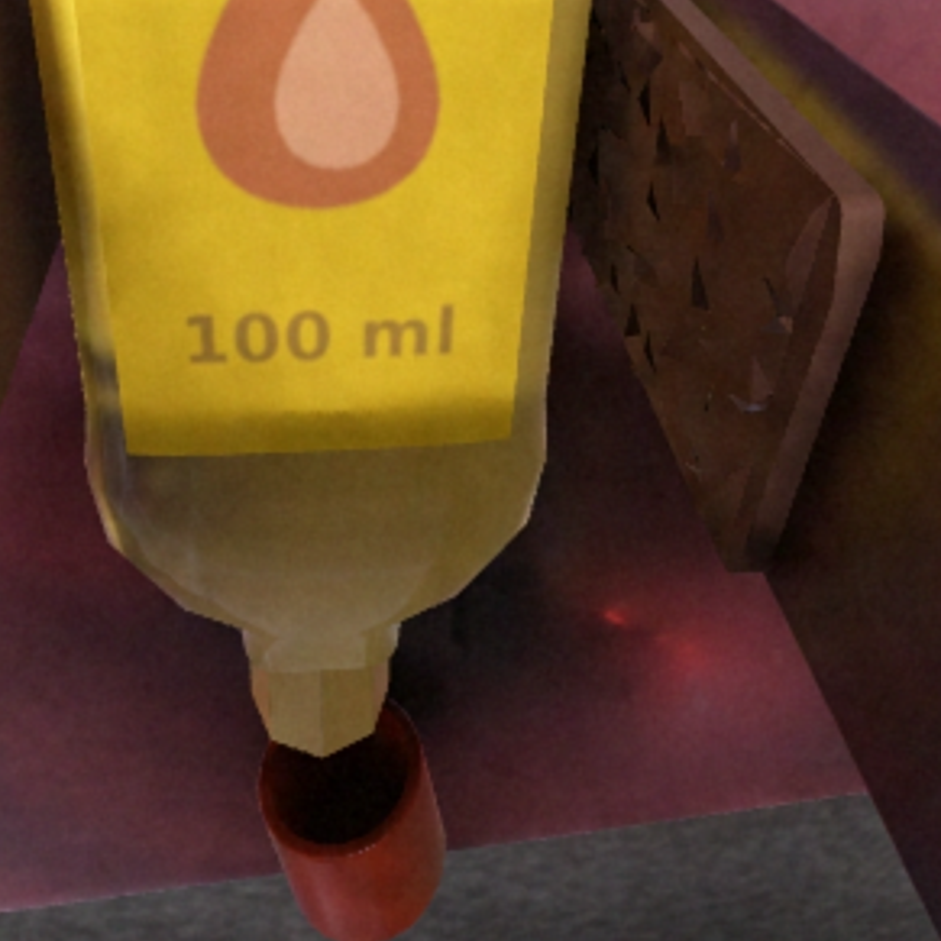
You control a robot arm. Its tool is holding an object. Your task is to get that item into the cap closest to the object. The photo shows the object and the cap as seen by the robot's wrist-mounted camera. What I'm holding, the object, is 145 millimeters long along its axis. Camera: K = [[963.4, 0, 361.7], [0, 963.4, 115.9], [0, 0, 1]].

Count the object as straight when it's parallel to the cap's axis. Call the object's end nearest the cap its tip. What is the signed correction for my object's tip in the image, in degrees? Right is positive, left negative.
11°
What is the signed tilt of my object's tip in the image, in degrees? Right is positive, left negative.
-11°
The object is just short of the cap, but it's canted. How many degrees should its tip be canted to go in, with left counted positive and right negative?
-11°
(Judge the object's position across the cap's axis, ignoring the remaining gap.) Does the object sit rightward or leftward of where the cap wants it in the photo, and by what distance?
Rightward, 0.8 mm
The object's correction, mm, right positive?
-0.8 mm
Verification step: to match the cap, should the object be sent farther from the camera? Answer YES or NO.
NO
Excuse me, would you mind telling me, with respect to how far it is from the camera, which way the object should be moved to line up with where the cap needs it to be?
Nearer the camera
